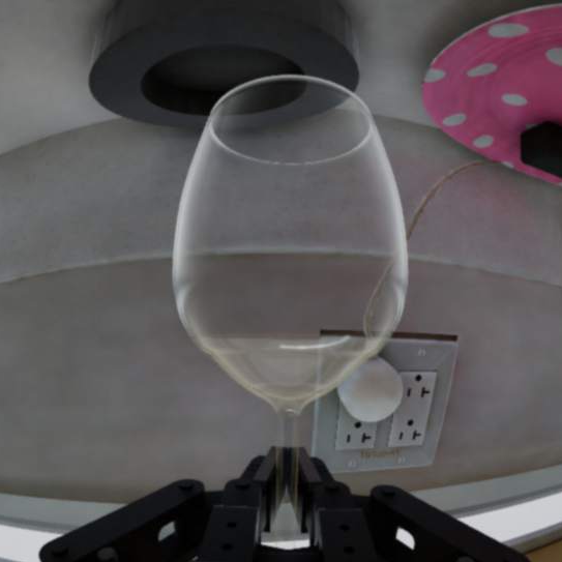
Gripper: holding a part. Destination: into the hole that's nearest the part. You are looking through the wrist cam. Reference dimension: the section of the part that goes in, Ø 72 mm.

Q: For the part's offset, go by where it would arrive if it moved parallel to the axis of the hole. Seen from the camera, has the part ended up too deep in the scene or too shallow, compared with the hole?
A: Too shallow

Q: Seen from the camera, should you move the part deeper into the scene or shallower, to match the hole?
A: Deeper

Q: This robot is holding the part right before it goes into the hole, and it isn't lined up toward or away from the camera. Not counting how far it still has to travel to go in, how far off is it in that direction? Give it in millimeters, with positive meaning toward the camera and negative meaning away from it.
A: +10.5 mm

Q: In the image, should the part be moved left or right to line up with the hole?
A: Left

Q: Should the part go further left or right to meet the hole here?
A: left

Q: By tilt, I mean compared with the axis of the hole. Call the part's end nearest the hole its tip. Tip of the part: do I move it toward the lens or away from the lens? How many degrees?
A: Toward the lens, 15°
